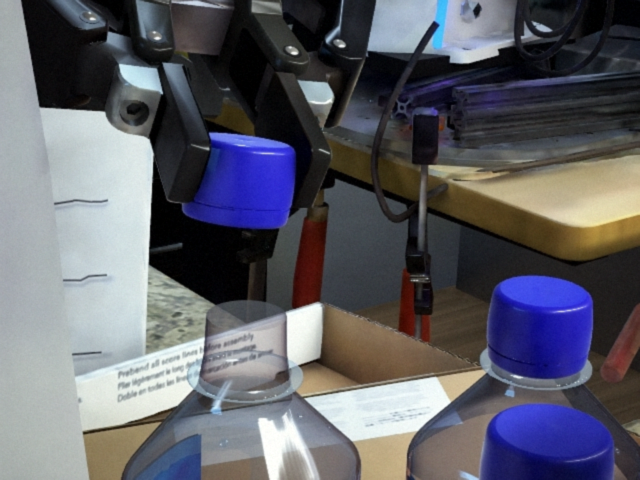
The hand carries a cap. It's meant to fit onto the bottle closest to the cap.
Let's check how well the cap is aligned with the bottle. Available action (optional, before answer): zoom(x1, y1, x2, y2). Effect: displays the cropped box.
zoom(50, 120, 360, 430)
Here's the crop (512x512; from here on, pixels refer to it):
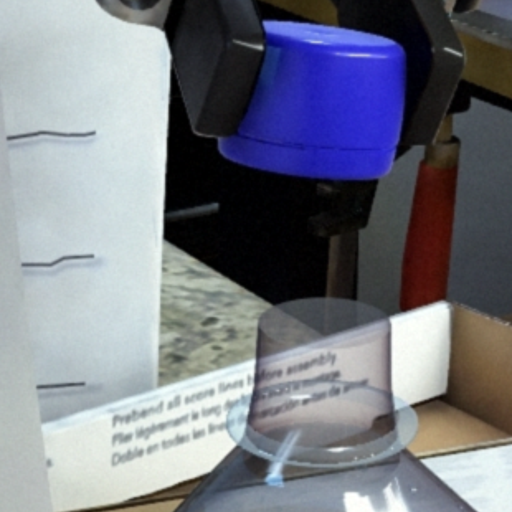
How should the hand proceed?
Swing the cap's upper end 6° left and 9° towards the camera, pivoting on its leading end. Move the cap 4.0 mm right and 2.0 mm towards the camera. Then push it straight on.
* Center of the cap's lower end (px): [304, 162]
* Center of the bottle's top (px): [324, 322]
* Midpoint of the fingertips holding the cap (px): [334, 102]
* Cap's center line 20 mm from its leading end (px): [319, 44]
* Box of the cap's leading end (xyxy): [217, 144, 390, 180]
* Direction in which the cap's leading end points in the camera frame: [-0.13, 0.98, 0.17]
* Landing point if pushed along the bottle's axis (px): [301, 317]
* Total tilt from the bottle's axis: 11°
